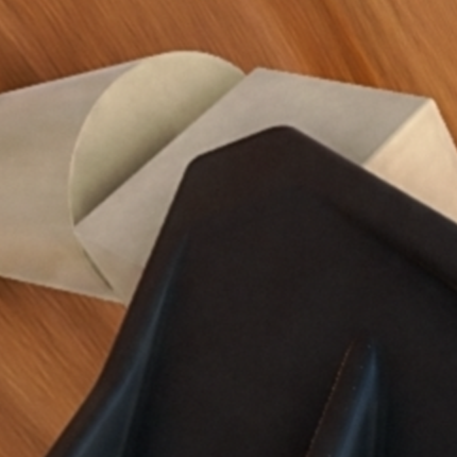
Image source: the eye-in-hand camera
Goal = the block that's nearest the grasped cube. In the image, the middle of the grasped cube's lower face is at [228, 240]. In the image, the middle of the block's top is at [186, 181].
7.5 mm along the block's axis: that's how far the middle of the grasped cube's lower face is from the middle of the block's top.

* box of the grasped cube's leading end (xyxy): [68, 63, 358, 415]
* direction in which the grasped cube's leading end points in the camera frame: [-0.60, -0.13, 0.79]
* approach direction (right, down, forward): [-0.63, -0.04, 0.77]
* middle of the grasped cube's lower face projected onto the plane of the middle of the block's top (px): [191, 230]
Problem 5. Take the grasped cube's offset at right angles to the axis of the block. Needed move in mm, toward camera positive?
2.4 mm
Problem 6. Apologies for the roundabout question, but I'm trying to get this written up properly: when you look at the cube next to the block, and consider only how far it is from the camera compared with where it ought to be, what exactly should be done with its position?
Move it closer to the camera
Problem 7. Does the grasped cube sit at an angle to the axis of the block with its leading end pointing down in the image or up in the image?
up
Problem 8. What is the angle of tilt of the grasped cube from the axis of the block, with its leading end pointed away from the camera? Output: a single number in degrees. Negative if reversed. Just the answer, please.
1
